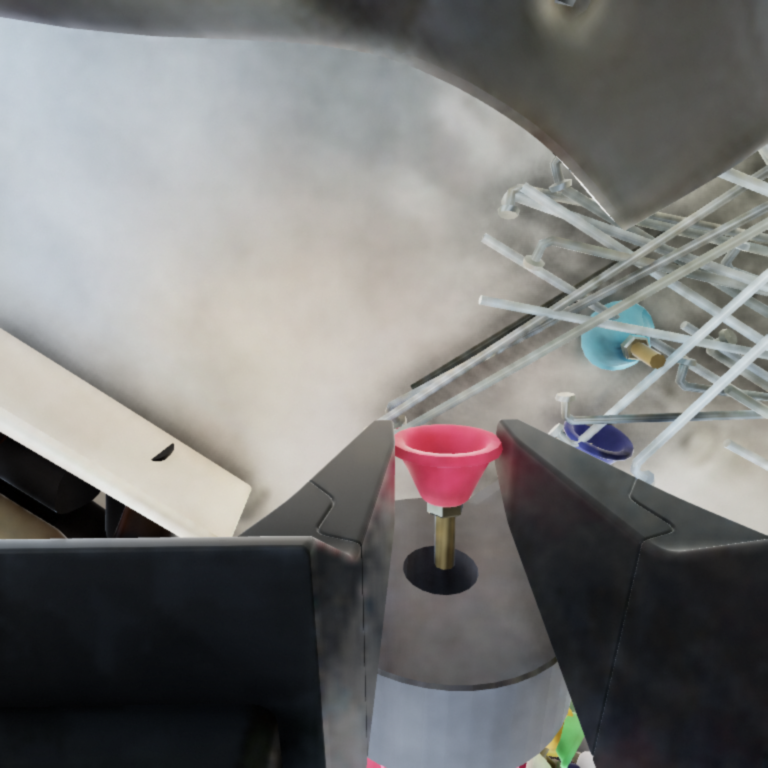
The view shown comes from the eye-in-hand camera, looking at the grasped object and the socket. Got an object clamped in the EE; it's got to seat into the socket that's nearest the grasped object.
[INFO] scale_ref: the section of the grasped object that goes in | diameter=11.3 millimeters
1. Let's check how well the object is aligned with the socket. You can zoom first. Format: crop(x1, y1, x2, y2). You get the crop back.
crop(350, 370, 630, 650)
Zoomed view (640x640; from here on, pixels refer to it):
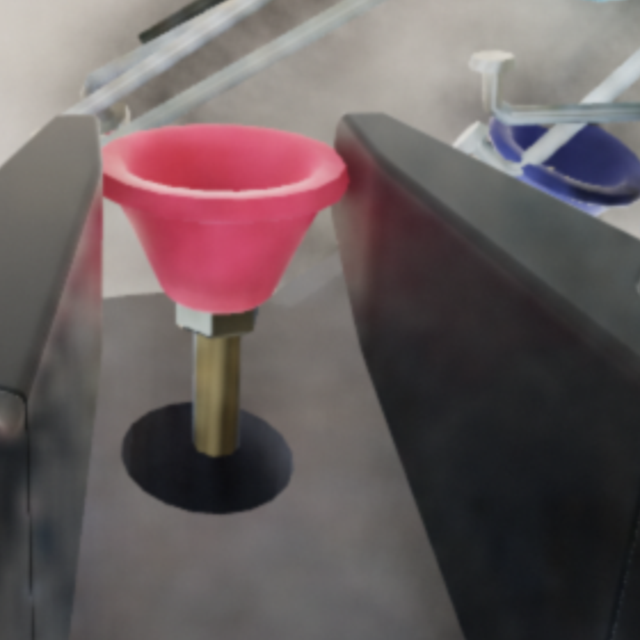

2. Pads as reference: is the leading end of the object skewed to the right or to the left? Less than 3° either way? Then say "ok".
ok

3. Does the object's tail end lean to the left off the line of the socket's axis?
Yes

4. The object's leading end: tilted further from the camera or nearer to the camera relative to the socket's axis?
Nearer

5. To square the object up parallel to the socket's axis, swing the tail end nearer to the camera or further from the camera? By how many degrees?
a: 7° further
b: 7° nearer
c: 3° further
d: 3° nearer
b

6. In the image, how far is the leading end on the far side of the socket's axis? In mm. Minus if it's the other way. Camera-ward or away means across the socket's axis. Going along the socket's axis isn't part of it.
-5

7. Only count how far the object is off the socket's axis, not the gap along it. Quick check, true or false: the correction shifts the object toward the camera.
False

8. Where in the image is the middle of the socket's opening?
(206, 454)

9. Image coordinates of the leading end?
(216, 444)

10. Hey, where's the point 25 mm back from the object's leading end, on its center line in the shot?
(218, 192)

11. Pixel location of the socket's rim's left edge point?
(121, 445)

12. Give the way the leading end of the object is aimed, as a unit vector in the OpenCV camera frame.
[0.01, 0.98, 0.20]

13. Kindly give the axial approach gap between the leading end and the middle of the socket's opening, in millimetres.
5 mm

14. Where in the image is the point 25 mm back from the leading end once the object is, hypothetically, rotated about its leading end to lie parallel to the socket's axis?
(230, 206)

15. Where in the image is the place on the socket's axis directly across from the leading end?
(209, 412)

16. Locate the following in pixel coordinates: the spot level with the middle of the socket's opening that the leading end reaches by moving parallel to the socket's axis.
(213, 487)

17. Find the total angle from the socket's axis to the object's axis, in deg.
7°
